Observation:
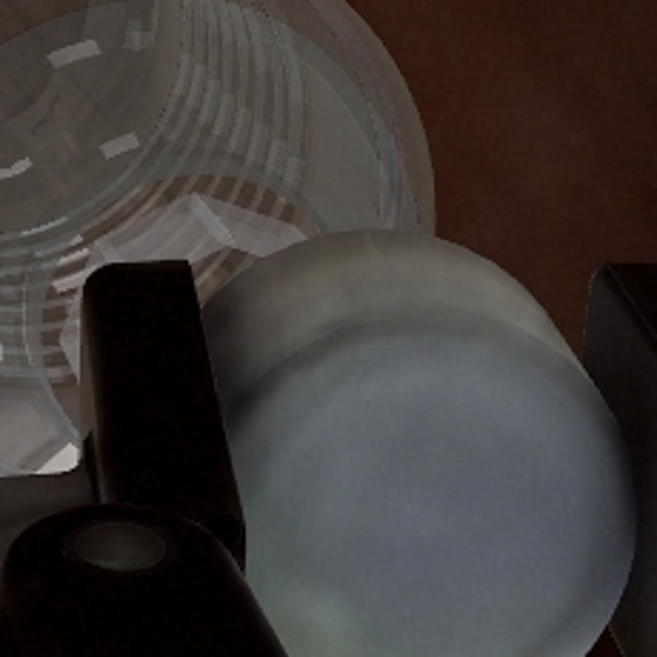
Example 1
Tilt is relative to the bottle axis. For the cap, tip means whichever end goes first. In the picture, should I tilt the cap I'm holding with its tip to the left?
Yes
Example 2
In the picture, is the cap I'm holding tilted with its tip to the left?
No
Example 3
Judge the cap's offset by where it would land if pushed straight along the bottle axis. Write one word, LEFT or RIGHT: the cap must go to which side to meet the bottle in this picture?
LEFT
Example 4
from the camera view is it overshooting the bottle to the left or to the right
to the right
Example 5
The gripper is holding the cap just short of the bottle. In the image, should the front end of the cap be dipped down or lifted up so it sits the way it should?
down
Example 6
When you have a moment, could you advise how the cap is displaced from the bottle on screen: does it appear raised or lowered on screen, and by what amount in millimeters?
Raised, 7 mm
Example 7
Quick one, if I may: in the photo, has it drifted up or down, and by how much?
Up, 7 mm
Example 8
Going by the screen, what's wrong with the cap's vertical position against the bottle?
It's high
